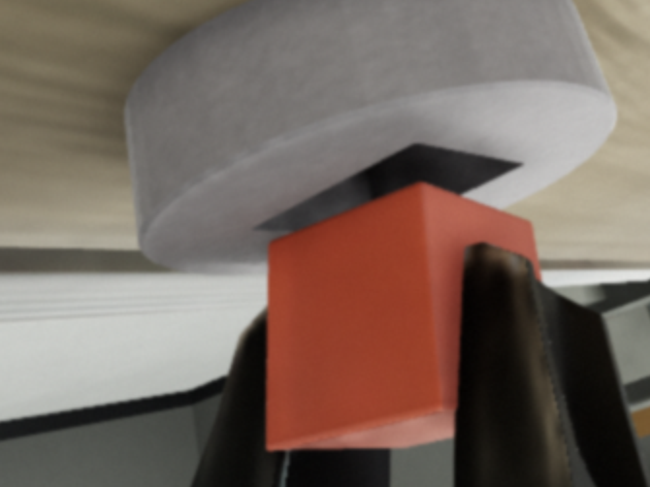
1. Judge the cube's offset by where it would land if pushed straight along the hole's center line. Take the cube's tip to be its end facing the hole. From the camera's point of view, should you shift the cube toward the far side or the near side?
The near side

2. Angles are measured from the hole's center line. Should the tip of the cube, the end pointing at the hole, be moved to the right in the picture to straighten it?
No

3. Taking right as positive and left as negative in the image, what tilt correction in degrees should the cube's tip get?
-9°

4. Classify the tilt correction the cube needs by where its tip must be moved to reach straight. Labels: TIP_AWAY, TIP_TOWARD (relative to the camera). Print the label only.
TIP_TOWARD

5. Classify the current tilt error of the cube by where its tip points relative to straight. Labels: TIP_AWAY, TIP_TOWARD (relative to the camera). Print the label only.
TIP_AWAY

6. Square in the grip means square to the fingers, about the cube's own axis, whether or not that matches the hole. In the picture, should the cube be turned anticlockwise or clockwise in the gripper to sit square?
clockwise
